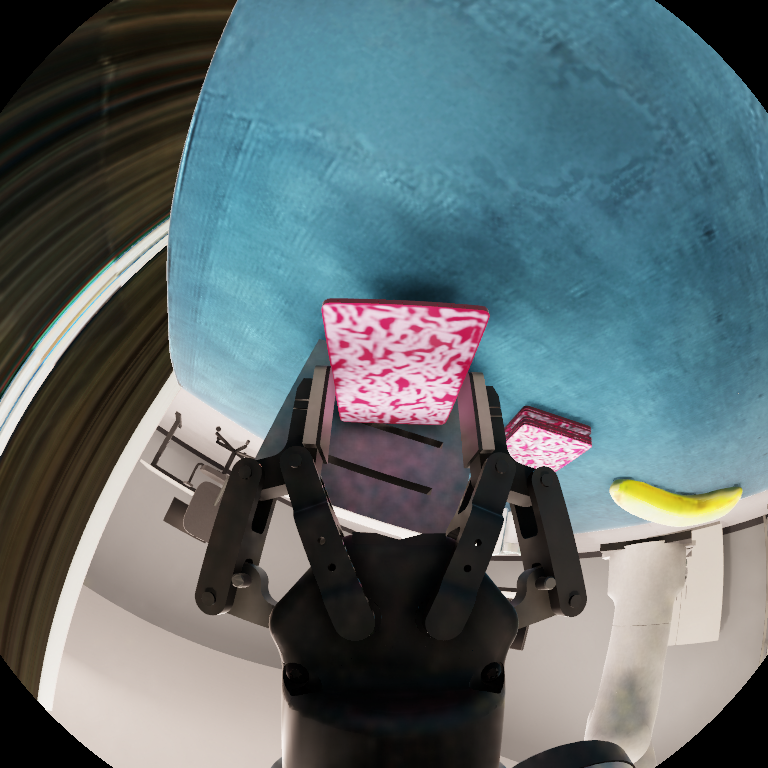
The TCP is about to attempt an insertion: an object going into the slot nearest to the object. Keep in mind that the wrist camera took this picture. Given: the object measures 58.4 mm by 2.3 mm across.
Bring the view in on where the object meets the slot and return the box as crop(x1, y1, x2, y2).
crop(300, 290, 510, 500)
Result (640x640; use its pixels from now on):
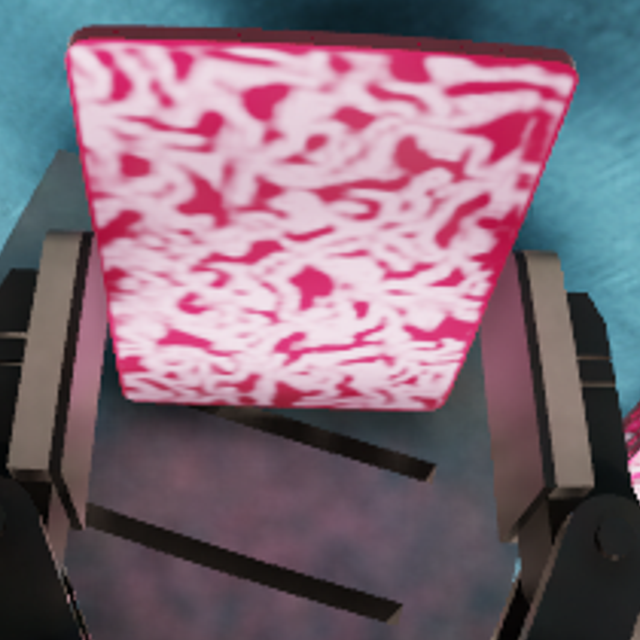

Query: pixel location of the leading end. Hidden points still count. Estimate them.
(283, 401)

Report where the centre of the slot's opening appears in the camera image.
(280, 426)

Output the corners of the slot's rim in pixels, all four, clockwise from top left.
(131, 366), (436, 464), (432, 484), (123, 385)

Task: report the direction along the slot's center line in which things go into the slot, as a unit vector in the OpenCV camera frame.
[-0.11, 0.55, 0.82]

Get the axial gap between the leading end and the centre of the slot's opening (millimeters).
4.6

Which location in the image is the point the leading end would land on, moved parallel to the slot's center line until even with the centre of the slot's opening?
(280, 412)

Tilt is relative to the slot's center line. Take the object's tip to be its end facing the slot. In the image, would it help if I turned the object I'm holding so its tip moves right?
No

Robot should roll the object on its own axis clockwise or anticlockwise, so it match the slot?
clockwise

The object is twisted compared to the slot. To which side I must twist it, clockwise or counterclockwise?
Clockwise

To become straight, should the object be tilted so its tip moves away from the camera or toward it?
It should be tilted so its tip moves toward the camera.

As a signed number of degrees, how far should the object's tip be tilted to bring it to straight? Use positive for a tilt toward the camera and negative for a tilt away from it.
+2°

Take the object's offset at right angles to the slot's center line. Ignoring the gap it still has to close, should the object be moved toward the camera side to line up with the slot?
Yes

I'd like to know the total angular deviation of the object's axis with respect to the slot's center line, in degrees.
5
